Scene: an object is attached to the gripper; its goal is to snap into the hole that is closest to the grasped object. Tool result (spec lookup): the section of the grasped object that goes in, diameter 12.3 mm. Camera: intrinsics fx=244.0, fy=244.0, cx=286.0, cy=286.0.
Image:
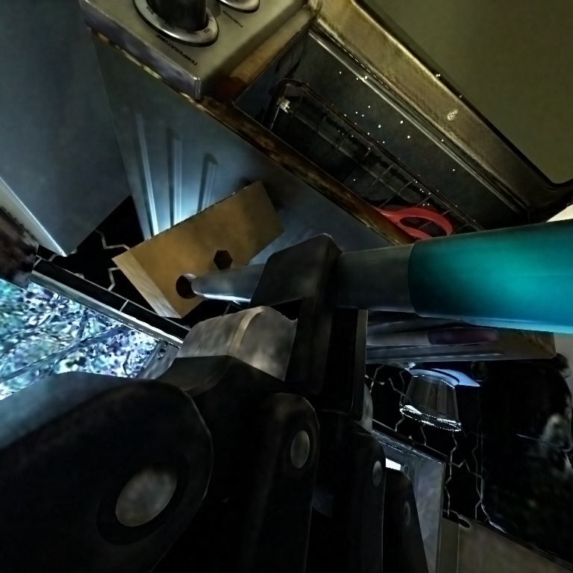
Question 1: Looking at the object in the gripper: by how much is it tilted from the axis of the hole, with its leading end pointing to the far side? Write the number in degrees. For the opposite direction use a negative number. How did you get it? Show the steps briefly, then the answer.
If it were straight, the object would be seen about 28° from end-on
It's seen about 26° from end-on
Its tail end leans 28 - 26 = 2° to the near side, so its leading end points to the far side
=> 2
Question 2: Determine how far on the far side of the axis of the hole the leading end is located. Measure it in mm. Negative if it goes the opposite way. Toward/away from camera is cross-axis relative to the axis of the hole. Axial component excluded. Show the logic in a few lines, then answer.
Leading end at [200, 285], hole at [188, 286]
Gap along the axis ≈ 15.5 mm
Pushed straight in, it lands at [185, 286]
Its miss has a component of 2.9 px to the near side
Scale that way ≈ 1.82 px/mm
Offset = 2.9 / 1.82 = 1.6 mm
=> -1.6
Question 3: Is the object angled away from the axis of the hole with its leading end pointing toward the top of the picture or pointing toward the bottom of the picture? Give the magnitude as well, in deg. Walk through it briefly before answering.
Leading end at [200, 285]
50 mm back along its center line: [266, 283]
If it were straight, that would be at [270, 279]
The difference has a component of 3.6 px toward the bottom of the picture
At about 2.87 px/mm, that's 3.6 / 2.87 = 1.3 mm
Its tail end leans asin(1.3 / 50) = 1° that way, so its leading end points toward the top of the picture
=> 1° up
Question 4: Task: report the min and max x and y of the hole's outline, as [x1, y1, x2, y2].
[175, 273, 200, 299]
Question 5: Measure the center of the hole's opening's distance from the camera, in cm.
14.2 cm
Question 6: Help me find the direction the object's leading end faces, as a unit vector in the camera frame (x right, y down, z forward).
[-0.71, 0.01, 0.70]
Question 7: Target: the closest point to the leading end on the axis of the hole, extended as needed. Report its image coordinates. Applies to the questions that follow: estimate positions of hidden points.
[203, 285]
